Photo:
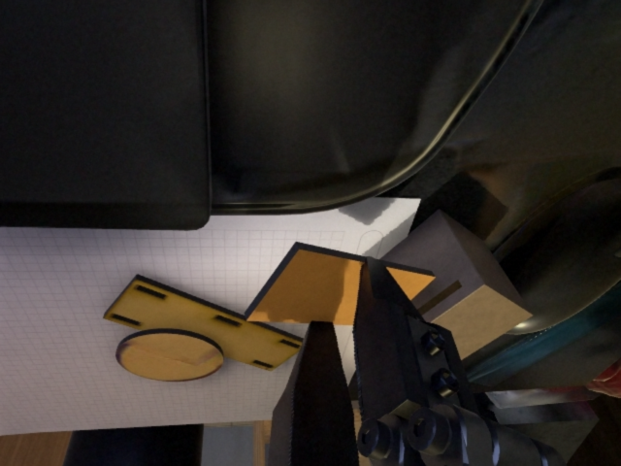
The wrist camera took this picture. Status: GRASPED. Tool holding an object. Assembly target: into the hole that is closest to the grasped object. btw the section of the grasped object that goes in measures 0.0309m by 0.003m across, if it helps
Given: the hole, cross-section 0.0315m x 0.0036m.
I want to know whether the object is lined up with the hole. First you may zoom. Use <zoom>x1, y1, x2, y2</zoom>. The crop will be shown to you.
<zoom>210, 140, 530, 460</zoom>
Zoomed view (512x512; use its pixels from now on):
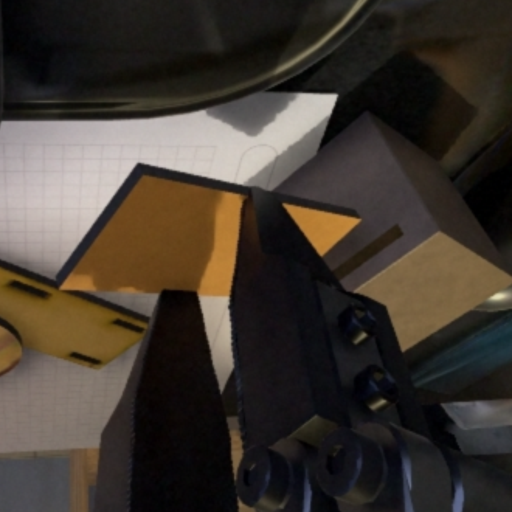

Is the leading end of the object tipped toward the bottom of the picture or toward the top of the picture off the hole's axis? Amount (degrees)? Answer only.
Up, 13°

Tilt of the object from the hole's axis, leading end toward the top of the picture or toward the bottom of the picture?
Up

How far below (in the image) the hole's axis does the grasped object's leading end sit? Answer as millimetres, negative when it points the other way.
1.7

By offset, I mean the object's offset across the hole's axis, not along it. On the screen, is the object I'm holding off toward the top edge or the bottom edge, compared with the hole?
bottom

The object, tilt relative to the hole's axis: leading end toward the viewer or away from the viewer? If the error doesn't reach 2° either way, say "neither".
Away

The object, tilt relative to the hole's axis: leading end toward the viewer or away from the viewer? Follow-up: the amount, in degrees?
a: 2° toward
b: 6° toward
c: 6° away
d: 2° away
c

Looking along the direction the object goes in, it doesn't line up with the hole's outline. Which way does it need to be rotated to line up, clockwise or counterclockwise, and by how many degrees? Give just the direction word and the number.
clockwise 2

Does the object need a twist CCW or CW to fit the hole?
It needs a 2° twist CW.

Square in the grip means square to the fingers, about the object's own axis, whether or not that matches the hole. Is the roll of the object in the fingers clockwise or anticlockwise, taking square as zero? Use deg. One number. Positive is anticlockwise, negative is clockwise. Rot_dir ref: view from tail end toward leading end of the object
1

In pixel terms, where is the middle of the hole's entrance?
[349, 265]

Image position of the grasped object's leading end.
[315, 256]

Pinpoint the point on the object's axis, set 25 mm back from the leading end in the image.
[240, 246]

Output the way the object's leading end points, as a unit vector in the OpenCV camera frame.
[0.78, 0.18, 0.60]

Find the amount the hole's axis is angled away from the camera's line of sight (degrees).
41°

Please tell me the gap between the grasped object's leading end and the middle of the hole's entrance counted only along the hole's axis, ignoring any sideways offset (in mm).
12.1 mm

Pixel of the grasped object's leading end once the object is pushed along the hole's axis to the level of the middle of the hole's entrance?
[346, 272]

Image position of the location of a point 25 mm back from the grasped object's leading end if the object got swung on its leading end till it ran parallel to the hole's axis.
[242, 218]
